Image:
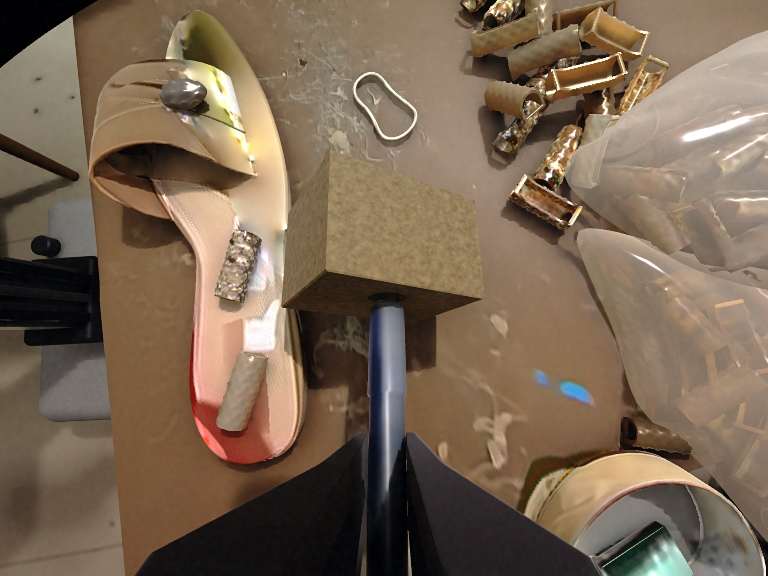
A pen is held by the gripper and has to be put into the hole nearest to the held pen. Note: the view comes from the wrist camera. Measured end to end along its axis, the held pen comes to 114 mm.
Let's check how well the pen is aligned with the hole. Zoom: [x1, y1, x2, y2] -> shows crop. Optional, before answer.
[240, 250, 430, 440]
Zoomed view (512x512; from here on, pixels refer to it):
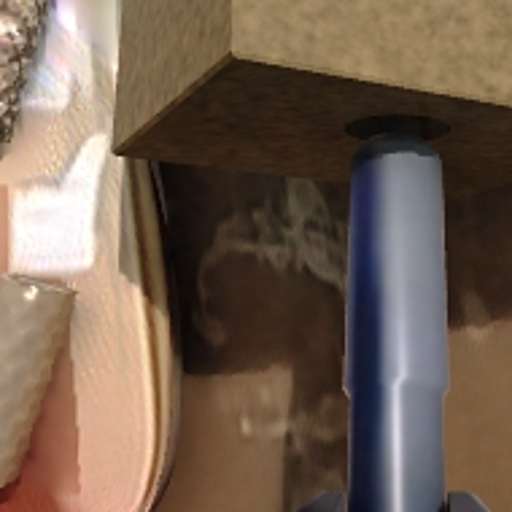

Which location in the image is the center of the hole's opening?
(397, 129)

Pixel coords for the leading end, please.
(396, 148)

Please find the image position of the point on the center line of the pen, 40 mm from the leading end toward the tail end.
(396, 435)

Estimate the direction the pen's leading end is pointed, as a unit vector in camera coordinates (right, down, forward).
[0.00, -0.85, 0.52]

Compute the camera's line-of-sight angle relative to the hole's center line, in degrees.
73 degrees

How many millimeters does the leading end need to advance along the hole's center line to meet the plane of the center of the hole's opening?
1.7 mm

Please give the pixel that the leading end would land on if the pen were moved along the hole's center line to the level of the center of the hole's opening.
(396, 137)

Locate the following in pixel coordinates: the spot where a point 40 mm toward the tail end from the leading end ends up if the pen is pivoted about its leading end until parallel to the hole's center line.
(401, 443)

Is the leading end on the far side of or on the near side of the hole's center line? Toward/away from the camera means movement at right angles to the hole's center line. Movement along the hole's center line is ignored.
far side

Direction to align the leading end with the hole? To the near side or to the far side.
near side

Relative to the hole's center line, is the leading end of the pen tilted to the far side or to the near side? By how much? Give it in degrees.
far side, 13 degrees

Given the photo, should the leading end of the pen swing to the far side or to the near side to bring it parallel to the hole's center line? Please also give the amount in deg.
near side, 13 degrees
